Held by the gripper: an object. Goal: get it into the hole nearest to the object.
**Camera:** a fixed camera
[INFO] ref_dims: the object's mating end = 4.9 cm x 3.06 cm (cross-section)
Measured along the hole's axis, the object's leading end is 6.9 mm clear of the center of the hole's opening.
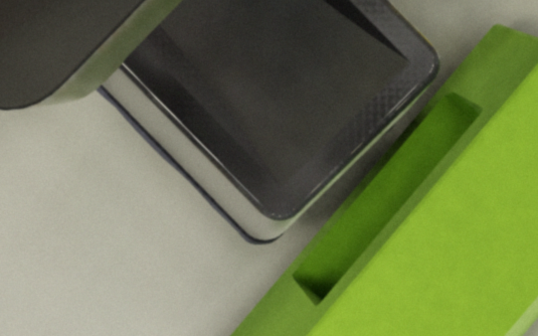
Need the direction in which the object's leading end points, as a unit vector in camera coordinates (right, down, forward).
[0.70, 0.71, 0.00]
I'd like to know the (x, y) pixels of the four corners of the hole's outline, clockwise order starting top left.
(449, 89), (485, 108), (313, 310), (291, 275)
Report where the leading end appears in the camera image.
(354, 162)
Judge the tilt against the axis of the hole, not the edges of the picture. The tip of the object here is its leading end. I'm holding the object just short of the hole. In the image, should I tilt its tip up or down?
Up
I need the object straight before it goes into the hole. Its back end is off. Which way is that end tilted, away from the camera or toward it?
Away from the camera.
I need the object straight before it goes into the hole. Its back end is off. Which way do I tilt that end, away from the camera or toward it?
Toward the camera.
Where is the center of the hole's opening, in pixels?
(384, 195)
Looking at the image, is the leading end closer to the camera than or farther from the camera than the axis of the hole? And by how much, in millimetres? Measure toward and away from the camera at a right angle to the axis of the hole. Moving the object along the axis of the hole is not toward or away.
Farther, 9.0 mm
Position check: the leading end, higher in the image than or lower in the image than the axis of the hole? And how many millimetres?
Higher, 1.2 mm
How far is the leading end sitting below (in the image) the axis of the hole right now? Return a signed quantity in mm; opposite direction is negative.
-1.2
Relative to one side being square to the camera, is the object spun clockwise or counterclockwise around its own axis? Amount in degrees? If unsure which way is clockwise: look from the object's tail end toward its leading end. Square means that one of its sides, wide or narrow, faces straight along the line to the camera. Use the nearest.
Counterclockwise, 14°
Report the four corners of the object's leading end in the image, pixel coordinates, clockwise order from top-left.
(284, 227), (446, 69), (417, 103), (266, 250)
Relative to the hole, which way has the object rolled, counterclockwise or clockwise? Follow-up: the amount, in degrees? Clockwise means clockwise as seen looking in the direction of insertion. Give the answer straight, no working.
Counterclockwise, 14°
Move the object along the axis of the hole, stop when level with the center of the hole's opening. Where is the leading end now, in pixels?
(379, 184)
